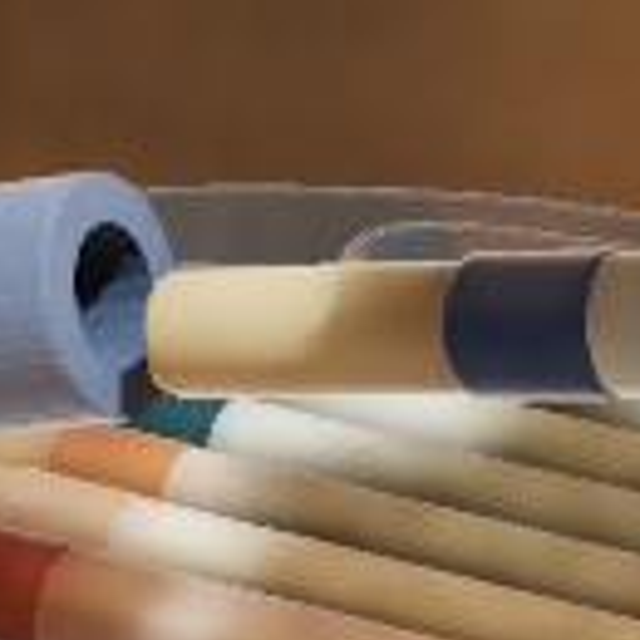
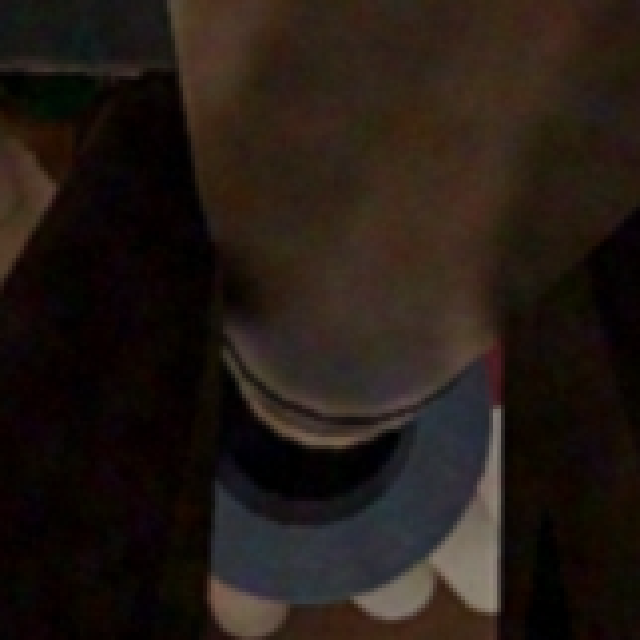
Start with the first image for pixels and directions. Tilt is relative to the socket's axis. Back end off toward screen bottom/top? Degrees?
Toward screen bottom, 5°
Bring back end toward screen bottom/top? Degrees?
Toward screen top, 5°
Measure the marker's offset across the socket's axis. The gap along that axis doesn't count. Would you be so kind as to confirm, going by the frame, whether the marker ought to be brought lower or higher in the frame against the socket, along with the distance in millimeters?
Higher, 3 mm
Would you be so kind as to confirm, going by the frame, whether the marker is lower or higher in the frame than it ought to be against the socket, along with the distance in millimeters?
Lower, 3 mm
